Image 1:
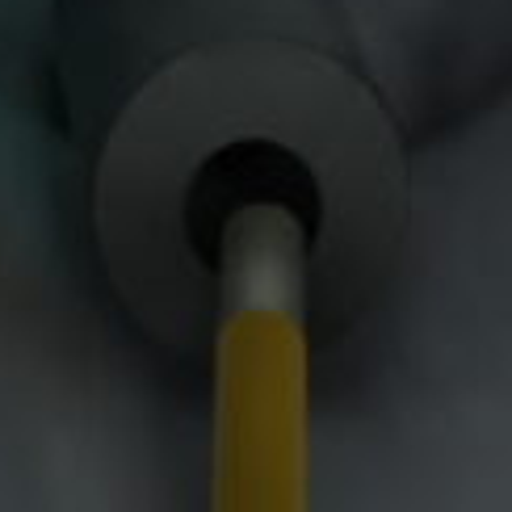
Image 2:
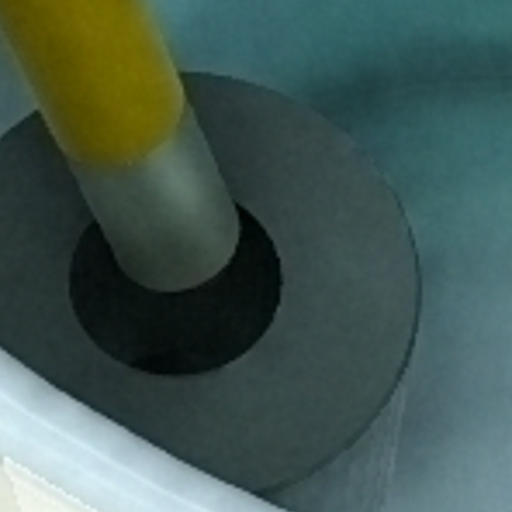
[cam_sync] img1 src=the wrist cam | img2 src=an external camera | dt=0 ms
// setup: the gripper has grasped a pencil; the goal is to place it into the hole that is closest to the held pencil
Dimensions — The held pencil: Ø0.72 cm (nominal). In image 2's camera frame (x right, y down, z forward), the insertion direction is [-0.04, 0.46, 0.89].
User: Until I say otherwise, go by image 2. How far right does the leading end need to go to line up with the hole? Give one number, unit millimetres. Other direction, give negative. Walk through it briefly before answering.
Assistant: Leading end at [185, 254], hole at [175, 279]
Gap along the axis ≈ 3.6 mm
Pushed straight in, it lands at [185, 282]
Its miss has a component of 9.9 px right
Scale that way ≈ 17.53 px/mm
Offset = 9.9 / 17.53 = 0.6 mm
Answer: -0.6
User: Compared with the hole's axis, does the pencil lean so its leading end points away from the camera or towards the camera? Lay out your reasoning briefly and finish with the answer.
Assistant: Leading end at [185, 254]
20 mm back along its center line: [90, 53]
If it were straight, that would be at [186, 75]
The difference has a component of 27.6 px away from the camera
At about 17.15 px/mm, that's 27.6 / 17.15 = 1.6 mm
Its tail end leans asin(1.6 / 20) = 5° that way, so its leading end points towards the camera
Answer: Towards
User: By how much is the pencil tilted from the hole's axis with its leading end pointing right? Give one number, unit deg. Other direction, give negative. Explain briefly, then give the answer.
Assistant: Leading end at [185, 254]
20 mm back along its center line: [90, 53]
If it were straight, that would be at [186, 75]
The difference has a component of 96.3 px left
At about 20.02 px/mm, that's 96.3 / 20.02 = 4.8 mm
Its tail end leans asin(4.8 / 20) = 14° that way, so its leading end points right
Answer: +14
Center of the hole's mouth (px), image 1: [253, 213]
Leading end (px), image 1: [262, 226]
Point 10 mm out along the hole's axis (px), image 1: [269, 267]
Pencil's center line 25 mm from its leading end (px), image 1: [259, 433]
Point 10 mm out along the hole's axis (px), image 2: [175, 198]
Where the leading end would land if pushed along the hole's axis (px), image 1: [257, 207]
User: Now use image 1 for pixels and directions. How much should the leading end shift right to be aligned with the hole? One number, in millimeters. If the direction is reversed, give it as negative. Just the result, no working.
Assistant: -0.5
